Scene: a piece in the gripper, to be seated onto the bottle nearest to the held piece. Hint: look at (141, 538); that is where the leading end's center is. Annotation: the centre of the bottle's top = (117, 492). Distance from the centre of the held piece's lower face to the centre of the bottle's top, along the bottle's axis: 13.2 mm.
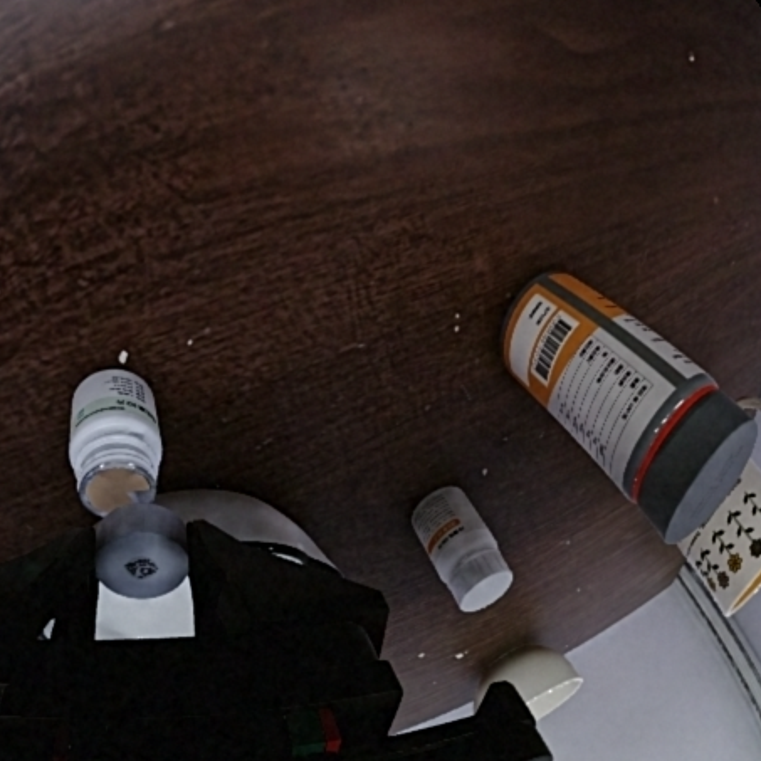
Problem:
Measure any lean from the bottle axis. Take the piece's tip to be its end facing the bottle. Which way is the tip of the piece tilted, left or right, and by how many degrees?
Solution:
Right, 4 degrees

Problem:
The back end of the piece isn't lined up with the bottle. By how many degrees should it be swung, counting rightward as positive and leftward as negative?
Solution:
+4°
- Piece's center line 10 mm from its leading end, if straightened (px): (144, 566)

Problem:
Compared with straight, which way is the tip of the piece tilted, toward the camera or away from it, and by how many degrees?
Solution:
Away from the camera, 7°

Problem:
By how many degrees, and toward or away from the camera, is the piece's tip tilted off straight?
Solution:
7 degrees, away from the camera.

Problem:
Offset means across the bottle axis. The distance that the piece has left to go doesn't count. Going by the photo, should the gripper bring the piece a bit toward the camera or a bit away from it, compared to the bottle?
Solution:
A bit toward the camera, 5.8 mm.

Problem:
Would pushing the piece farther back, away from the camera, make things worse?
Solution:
Yes
